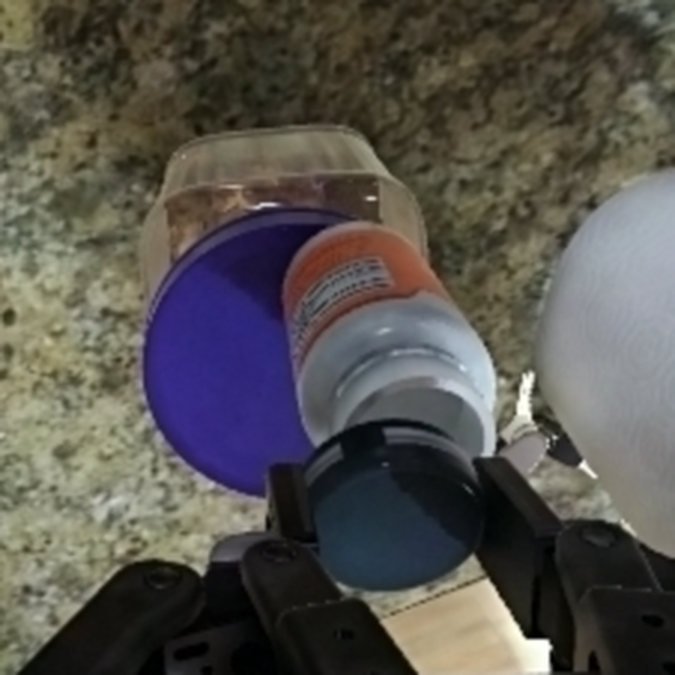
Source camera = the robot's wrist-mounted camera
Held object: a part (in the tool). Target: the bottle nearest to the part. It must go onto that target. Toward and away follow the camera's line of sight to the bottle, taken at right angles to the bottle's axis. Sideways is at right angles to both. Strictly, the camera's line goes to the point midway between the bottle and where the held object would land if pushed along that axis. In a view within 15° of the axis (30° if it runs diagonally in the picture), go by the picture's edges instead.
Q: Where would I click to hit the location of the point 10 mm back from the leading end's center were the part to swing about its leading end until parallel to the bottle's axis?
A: (391,514)
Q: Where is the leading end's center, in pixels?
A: (383,486)
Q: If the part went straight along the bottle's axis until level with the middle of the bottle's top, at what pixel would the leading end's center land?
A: (375,461)
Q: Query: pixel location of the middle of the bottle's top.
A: (417,447)
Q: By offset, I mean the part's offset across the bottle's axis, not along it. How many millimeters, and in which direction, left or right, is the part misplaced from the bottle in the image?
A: 10.0 mm, left
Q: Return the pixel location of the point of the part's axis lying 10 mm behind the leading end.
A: (391,519)
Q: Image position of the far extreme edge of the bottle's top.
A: (437,508)
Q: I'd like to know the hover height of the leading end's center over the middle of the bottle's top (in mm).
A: 10.1 mm
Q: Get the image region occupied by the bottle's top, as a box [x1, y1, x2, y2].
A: [337, 375, 496, 512]
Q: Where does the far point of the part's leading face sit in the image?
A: (404,543)
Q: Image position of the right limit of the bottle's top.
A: (495,422)
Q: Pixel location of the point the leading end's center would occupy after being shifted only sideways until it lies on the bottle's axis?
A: (426,471)
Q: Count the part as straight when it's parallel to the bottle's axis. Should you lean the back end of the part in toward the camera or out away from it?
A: toward
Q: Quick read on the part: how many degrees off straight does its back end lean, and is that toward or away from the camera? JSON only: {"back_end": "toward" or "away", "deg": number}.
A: {"back_end": "away", "deg": 8}
